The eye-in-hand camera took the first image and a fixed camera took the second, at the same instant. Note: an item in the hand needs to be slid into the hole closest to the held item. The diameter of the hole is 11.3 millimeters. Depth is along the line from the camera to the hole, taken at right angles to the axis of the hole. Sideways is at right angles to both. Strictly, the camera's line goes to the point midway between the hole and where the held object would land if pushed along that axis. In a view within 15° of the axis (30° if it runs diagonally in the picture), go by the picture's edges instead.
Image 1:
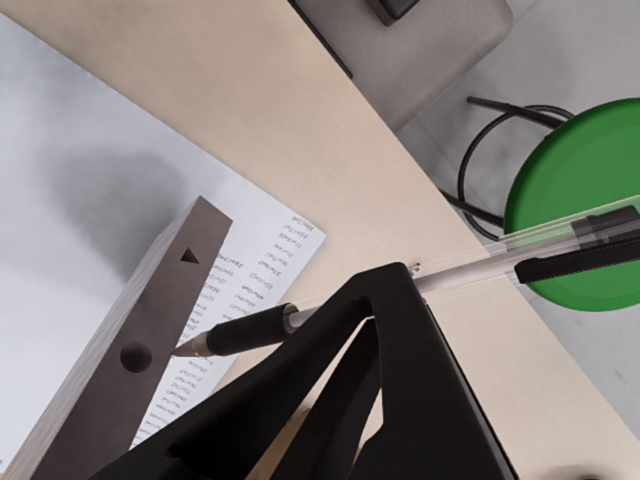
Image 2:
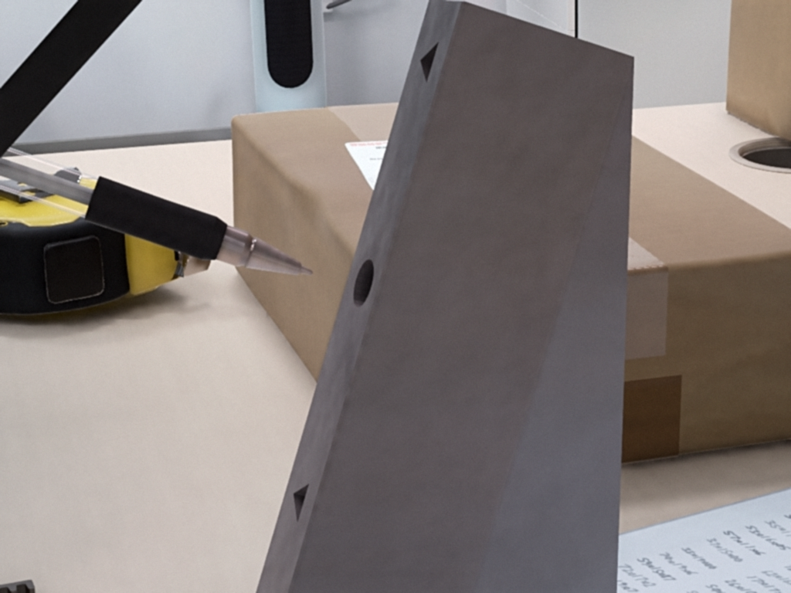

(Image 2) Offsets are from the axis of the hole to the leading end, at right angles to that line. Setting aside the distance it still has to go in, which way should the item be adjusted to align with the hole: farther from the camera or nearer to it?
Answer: Nearer
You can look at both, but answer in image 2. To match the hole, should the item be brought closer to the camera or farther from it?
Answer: Closer
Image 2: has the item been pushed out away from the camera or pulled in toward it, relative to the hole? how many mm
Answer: pushed out away from the camera, 8 mm
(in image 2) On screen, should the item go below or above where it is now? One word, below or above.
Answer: above
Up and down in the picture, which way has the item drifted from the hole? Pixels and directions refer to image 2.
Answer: Down
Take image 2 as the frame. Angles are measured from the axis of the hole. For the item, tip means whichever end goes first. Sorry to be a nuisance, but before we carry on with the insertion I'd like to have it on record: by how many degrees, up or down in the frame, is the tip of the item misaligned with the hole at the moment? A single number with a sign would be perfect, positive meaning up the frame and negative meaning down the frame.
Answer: -4°
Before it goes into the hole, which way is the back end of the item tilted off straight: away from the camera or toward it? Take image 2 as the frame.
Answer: The back end is tilted 12° away from the camera.
